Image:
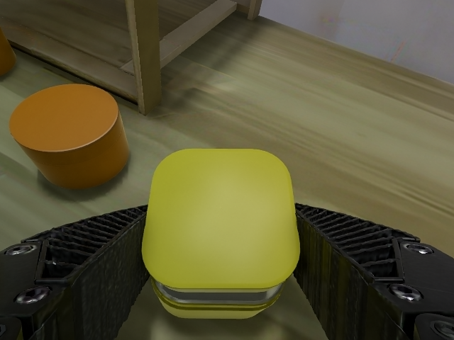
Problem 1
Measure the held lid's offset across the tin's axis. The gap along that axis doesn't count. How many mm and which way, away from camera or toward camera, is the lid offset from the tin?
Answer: 4.0 mm away from the camera.

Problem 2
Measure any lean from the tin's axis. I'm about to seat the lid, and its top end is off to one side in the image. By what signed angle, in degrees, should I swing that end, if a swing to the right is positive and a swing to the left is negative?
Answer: 5°

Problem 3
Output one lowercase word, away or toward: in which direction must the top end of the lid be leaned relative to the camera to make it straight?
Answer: away

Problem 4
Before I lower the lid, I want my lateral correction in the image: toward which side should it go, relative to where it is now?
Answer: The right.

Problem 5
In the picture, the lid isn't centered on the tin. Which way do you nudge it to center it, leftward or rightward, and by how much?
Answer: Rightward, 1.4 mm

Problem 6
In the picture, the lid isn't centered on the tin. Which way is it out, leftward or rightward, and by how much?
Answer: Leftward, 1.4 mm
